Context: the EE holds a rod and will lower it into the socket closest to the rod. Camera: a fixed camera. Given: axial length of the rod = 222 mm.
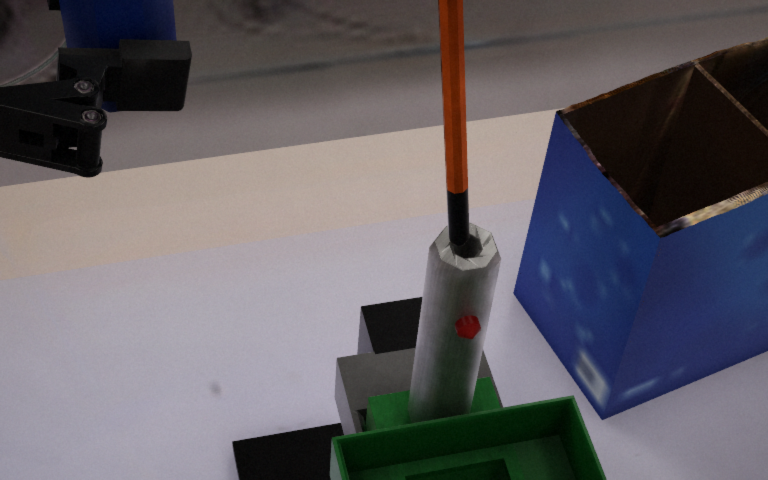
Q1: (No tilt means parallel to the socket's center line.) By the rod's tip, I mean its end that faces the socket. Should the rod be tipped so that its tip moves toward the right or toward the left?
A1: Its tip should move toward the left.
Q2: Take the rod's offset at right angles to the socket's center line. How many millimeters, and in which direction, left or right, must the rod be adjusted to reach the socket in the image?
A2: 2.7 mm, right
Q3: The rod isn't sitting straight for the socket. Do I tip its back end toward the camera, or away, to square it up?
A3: Toward
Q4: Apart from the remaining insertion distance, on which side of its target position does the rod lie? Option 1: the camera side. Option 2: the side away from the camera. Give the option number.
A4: 1
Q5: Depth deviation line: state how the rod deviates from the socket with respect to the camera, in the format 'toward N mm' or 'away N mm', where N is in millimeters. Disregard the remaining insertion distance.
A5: toward 1.0 mm
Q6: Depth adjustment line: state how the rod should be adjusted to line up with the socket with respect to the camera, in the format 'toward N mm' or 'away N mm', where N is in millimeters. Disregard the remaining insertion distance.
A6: away 1.0 mm
